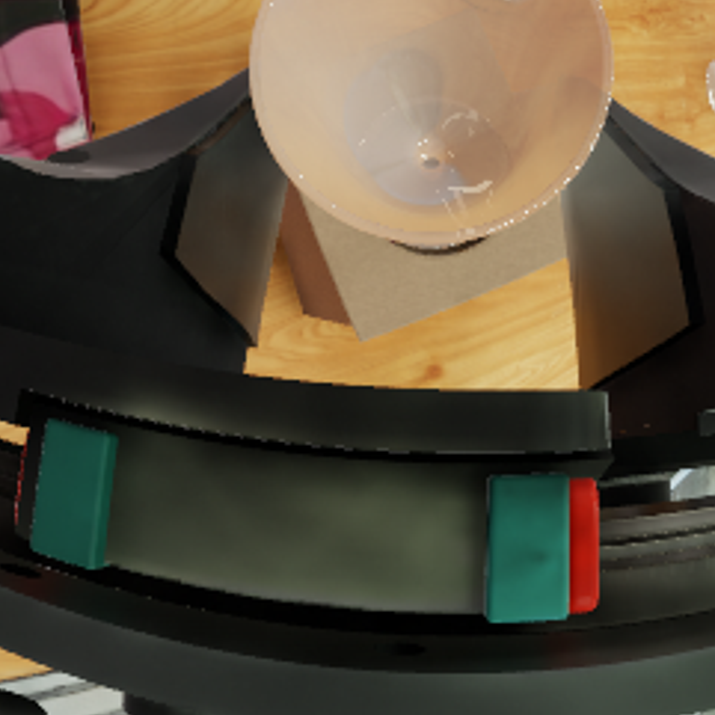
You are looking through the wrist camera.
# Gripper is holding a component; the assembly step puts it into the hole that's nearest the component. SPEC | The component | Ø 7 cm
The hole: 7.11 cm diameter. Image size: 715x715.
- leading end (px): (431, 171)
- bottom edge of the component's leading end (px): (431, 248)
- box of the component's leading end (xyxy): [354, 97, 507, 248]

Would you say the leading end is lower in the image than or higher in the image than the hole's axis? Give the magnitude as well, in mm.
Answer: 3.1 mm higher

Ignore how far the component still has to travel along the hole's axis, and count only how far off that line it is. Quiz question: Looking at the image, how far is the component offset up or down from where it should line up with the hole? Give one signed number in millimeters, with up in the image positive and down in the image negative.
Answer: +3.1 mm
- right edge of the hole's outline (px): (514, 177)
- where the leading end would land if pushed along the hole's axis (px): (431, 172)
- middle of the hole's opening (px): (436, 178)
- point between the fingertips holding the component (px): (432, 57)
